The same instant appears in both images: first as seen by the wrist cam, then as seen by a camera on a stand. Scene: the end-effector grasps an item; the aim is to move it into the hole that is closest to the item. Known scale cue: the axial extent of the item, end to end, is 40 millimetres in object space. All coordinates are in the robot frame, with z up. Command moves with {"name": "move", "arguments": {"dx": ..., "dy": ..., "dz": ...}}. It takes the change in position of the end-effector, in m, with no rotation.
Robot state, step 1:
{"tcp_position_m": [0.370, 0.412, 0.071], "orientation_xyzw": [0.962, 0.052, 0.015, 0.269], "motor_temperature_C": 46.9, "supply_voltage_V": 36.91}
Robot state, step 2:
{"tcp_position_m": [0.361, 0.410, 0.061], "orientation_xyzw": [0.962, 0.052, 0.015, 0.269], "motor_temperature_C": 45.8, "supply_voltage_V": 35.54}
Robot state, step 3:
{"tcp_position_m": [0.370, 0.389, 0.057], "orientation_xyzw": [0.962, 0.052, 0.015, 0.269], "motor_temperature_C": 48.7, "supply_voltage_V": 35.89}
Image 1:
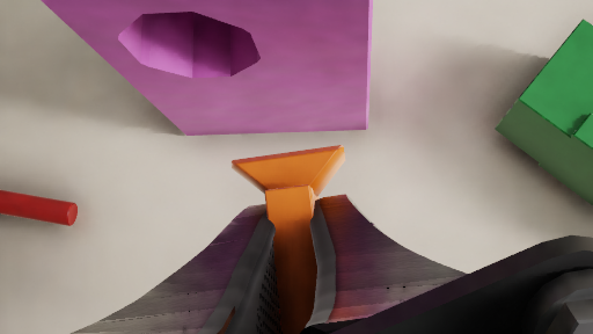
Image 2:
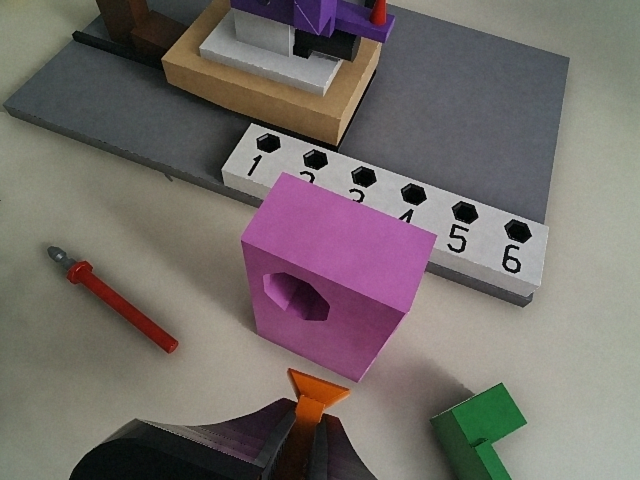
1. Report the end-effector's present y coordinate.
0.389
